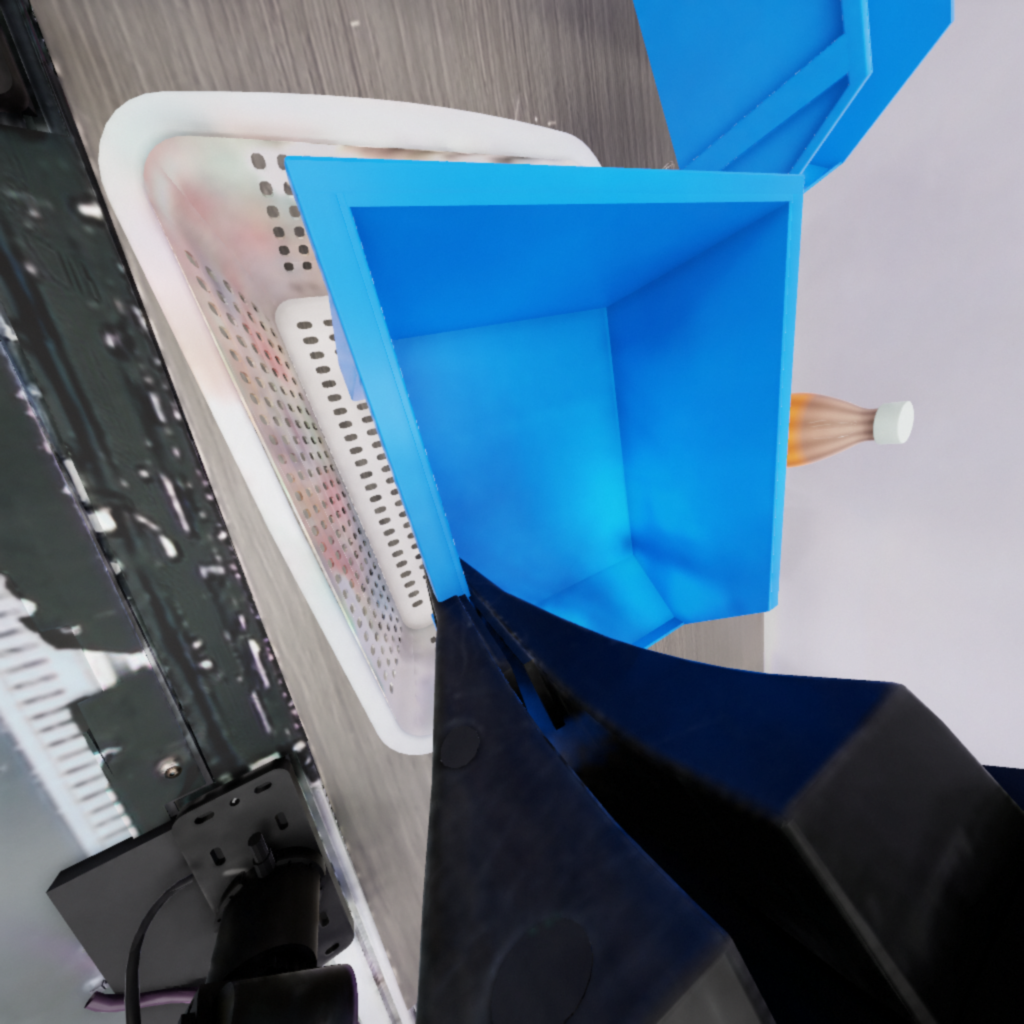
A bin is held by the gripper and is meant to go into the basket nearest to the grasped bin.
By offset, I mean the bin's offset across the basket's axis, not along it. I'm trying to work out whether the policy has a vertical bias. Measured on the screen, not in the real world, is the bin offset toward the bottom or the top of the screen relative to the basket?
Bottom
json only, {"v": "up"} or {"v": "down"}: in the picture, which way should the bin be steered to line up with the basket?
{"v": "up"}
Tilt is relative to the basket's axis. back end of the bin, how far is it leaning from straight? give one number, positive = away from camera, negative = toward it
-2°
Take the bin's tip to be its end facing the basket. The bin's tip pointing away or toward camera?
away
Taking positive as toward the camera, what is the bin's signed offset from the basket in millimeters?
-11 mm
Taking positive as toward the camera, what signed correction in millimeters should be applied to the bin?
+11 mm
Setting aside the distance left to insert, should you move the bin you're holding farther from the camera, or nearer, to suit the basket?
Nearer
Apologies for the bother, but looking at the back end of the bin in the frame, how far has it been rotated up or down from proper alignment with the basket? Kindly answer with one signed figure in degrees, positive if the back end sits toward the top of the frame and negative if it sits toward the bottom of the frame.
-5°
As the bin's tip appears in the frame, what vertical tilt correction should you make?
Tip tilted down
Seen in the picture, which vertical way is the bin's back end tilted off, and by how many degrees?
Down, 5°
